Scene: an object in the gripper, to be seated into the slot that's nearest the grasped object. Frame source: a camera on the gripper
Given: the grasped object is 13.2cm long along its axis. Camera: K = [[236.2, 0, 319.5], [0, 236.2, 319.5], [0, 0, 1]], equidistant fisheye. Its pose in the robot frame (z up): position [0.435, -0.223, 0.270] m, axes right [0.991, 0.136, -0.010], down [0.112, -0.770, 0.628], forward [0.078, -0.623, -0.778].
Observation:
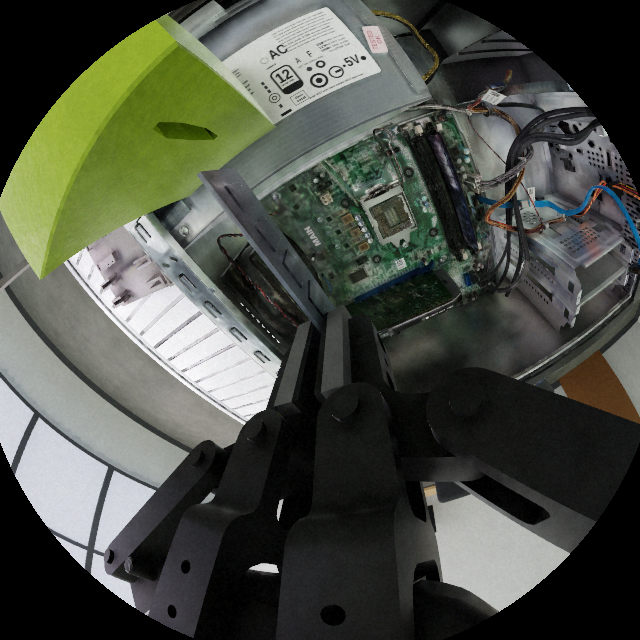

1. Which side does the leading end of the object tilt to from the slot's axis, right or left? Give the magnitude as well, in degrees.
0.7° right
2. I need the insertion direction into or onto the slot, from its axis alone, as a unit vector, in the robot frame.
[-0.63, 0.77, 0.00]
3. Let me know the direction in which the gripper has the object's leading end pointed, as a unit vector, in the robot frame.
[-0.62, 0.78, 0.00]
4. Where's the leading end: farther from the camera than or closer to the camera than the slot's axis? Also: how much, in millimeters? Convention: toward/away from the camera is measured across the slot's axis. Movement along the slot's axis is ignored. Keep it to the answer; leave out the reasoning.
17.3 mm farther
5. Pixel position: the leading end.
(219, 170)
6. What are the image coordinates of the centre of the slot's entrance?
(192, 132)
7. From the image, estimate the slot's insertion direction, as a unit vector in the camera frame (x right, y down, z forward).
[-0.52, -0.67, -0.53]
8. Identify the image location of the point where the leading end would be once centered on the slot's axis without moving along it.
(212, 158)
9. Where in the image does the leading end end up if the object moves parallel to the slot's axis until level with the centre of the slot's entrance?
(203, 150)
